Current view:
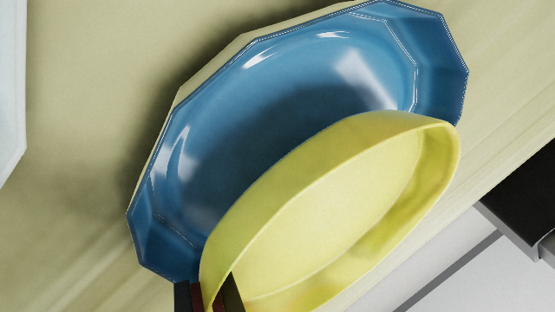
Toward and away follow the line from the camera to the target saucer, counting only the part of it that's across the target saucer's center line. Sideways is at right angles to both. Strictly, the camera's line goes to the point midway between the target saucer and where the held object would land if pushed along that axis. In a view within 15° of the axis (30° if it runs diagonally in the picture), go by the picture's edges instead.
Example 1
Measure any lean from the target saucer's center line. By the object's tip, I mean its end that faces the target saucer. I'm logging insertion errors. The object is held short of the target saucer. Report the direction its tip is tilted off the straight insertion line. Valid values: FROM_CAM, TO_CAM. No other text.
TO_CAM

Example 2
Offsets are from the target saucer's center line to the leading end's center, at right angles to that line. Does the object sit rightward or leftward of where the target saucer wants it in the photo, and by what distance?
Leftward, 7.6 mm

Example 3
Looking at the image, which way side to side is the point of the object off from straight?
Left

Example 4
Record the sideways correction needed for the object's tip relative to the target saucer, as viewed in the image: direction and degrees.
Right, 4°

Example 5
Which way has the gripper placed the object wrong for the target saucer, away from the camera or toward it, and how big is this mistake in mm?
Away from the camera, 5.8 mm.
